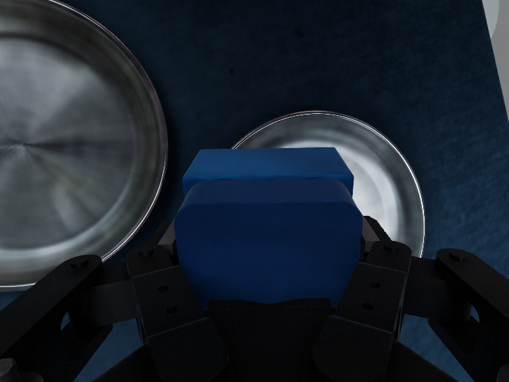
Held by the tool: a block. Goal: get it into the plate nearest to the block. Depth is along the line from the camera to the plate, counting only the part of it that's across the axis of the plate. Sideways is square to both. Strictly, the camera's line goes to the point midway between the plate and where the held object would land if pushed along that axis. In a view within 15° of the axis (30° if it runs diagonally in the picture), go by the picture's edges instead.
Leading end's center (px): (268, 209)
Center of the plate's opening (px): (319, 235)
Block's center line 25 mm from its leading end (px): (268, 236)
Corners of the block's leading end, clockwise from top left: (198, 149), (336, 146), (329, 263), (209, 264)
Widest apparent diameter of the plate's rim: 237 px
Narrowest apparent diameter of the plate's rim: 217 px
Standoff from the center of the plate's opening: 19.1 mm
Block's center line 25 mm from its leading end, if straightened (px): (282, 218)
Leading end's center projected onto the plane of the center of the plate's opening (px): (260, 204)
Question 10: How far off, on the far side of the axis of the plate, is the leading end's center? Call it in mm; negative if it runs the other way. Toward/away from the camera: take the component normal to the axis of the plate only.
-39.0
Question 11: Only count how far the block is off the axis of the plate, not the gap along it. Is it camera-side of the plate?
Yes.
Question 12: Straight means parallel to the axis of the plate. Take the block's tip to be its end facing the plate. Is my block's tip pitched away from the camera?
Yes.
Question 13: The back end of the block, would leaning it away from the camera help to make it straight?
Yes
